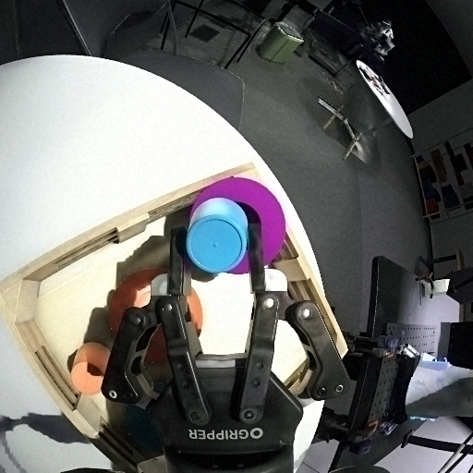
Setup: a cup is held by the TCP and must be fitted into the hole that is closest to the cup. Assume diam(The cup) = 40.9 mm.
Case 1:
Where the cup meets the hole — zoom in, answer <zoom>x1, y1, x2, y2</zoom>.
<zoom>140, 150, 290, 300</zoom>
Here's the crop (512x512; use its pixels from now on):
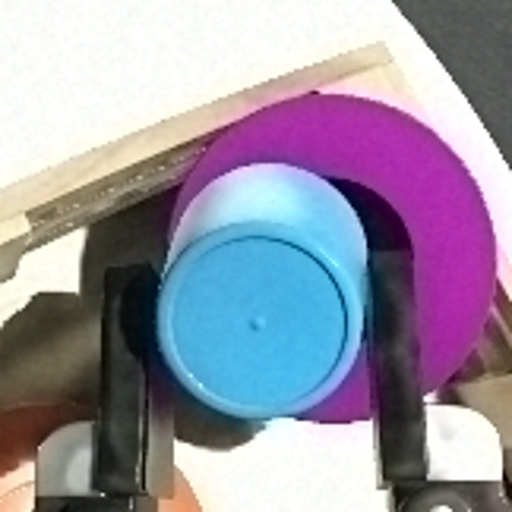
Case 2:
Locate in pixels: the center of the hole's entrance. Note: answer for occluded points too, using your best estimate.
(327, 263)
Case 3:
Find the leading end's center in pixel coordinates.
(269, 260)
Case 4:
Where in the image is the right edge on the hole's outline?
(414, 265)
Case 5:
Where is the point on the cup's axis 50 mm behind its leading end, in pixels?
(258, 319)
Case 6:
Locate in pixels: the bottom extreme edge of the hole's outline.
(327, 347)
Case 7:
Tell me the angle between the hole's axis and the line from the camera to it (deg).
10°
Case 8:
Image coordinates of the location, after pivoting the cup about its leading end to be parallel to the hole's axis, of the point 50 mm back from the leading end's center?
(204, 301)
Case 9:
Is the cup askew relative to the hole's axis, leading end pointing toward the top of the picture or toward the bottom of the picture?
Up
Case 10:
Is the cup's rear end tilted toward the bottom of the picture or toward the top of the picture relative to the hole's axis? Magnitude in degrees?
Down, 3°
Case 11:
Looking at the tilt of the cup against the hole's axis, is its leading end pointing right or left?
Left
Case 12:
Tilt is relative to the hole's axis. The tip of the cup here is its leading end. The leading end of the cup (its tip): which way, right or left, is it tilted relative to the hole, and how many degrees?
Left, 9°
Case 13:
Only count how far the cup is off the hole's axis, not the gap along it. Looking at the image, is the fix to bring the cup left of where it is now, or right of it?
The fix is to bring it right.
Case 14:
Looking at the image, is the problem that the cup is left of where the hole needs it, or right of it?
It's left of it.
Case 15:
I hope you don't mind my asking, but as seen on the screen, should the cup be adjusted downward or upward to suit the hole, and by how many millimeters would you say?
Downward, 4.7 mm
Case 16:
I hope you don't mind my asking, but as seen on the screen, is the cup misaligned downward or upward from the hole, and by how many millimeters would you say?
Upward, 4.7 mm
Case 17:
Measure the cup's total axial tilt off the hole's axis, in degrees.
10°
